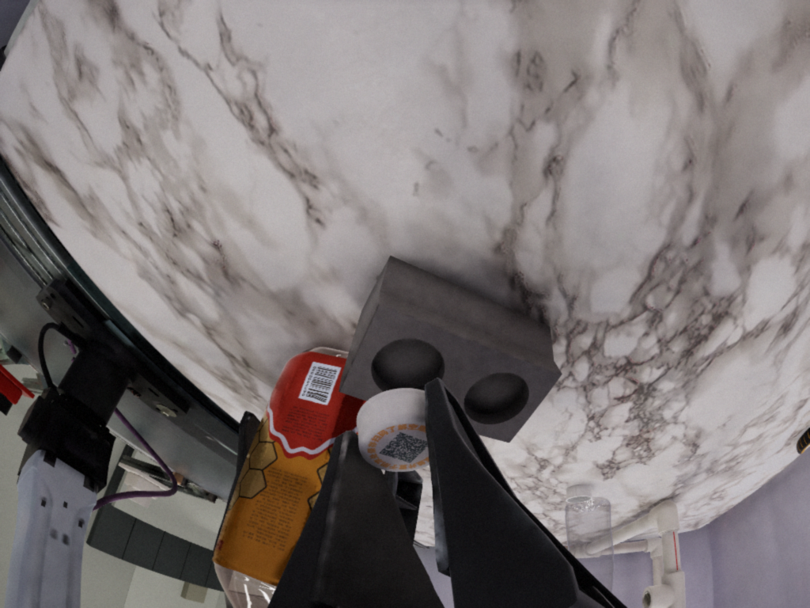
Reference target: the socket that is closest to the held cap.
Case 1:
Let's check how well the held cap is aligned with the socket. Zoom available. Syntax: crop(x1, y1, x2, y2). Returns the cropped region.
crop(320, 270, 530, 480)
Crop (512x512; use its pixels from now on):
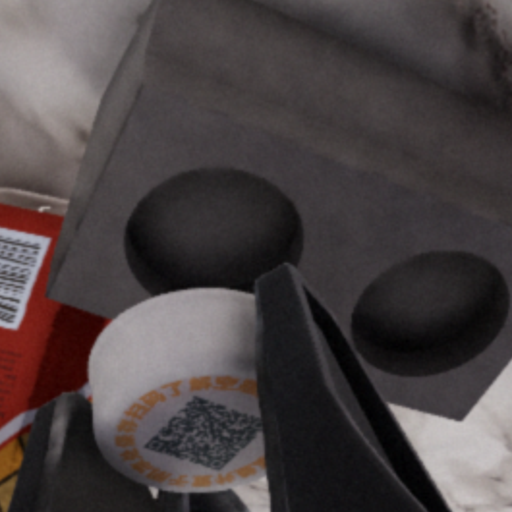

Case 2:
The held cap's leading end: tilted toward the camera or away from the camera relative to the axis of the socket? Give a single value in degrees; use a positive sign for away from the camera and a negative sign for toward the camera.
-6

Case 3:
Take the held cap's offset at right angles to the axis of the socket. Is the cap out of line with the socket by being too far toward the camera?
Yes

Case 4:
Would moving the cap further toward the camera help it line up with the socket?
No
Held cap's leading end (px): (198, 365)
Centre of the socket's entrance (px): (214, 244)
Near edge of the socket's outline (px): (210, 167)
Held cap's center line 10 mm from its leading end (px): (205, 420)
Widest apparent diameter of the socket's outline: 180 px
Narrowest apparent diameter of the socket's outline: 145 px
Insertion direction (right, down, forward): [-0.03, -0.43, 0.90]
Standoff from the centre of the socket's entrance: 35.7 mm
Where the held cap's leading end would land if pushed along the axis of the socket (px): (193, 224)
